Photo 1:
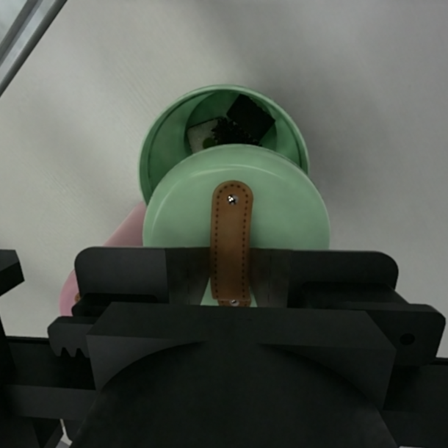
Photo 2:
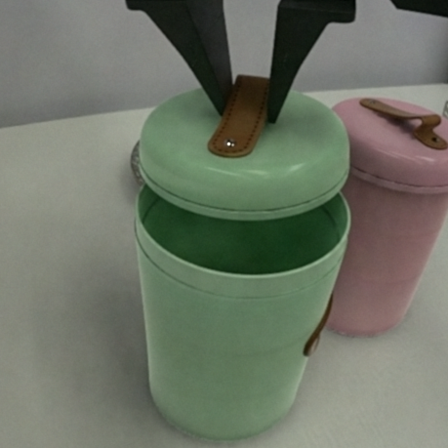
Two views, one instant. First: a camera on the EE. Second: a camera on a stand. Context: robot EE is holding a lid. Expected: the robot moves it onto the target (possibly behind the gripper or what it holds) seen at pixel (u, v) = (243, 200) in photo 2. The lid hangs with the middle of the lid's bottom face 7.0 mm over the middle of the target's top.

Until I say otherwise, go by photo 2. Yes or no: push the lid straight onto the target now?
No. Swing the lid's back end 2° away from the camera, pivoting on its leading end. Shift the lid 2 mm right and 33 mm towards the camera. Then push it straight on.
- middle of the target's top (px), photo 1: [220, 183]
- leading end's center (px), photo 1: [233, 236]
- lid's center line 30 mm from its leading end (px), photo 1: [233, 261]
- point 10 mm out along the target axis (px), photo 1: [219, 189]
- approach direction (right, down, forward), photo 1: [0.11, -0.47, 0.87]
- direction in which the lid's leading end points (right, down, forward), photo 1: [0.09, -0.43, 0.90]
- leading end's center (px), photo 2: [244, 154]
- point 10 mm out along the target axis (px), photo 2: [245, 182]
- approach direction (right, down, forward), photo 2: [0.02, 0.86, 0.51]
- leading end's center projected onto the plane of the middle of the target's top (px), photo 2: [243, 165]
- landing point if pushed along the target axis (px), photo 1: [233, 231]
